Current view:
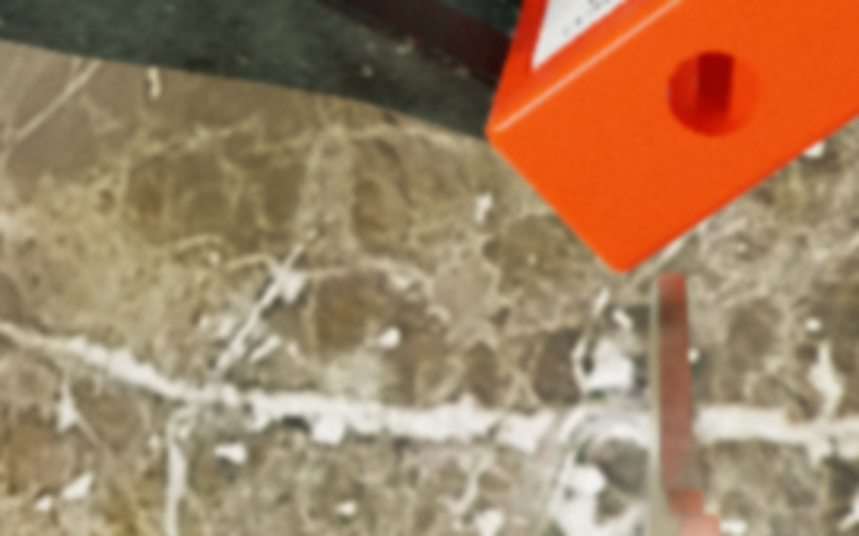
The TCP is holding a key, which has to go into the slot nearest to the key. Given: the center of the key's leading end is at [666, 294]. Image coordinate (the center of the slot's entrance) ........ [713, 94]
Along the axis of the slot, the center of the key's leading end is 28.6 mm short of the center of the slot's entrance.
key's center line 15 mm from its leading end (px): [669, 417]
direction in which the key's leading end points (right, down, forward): [0.03, -0.44, 0.90]
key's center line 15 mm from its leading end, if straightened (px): [656, 417]
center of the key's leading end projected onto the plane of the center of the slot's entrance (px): [680, 118]

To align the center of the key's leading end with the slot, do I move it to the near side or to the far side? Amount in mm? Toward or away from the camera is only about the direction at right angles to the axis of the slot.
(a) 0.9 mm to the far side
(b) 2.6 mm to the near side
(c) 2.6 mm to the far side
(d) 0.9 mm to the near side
b

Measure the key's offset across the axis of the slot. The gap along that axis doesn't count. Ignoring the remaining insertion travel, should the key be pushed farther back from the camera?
No.
